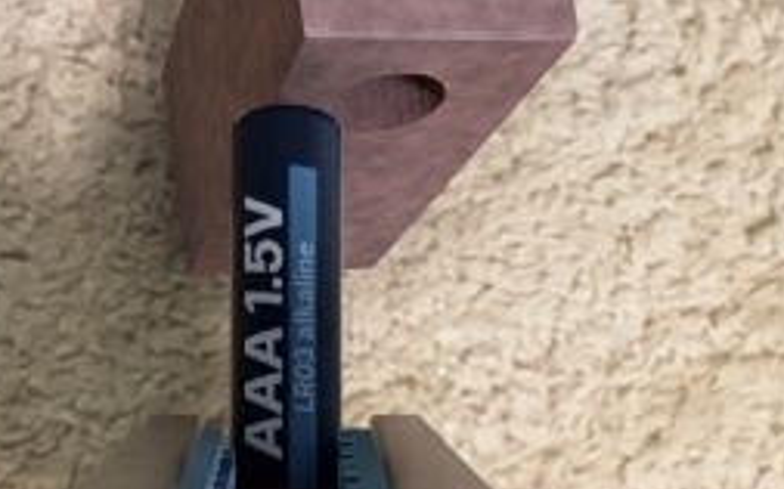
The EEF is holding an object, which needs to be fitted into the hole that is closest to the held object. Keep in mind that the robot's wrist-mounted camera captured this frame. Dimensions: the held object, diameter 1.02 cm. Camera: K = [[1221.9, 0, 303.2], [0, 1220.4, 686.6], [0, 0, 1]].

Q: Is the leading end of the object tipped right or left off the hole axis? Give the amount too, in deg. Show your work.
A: Leading end at (286, 125)
30 mm back along its center line: (286, 454)
If it were straight, that would be at (328, 451)
The difference has a component of 41.9 px left
At about 10.91 px/mm, that's 41.9 / 10.91 = 3.8 mm
Its tail end leans asin(3.8 / 30) = 7° that way, so its leading end points right
Answer: right, 7°
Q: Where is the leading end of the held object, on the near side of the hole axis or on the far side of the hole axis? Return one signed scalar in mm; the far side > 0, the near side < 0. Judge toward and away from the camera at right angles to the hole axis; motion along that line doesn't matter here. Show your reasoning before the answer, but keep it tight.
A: Leading end at (286, 125), hole at (385, 104)
Gap along the axis ≈ 2.9 mm
Pushed straight in, it lands at (282, 93)
Its miss has a component of 27.4 px to the near side
Scale that way ≈ 4.96 px/mm
Offset = 27.4 / 4.96 = 5.5 mm
Answer: -5.5
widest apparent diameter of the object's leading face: 112 px
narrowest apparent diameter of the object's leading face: 51 px
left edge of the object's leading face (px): (230, 127)
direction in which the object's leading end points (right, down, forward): [0.00, -1.00, -0.01]
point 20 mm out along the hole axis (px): (411, 312)
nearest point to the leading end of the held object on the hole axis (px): (388, 134)
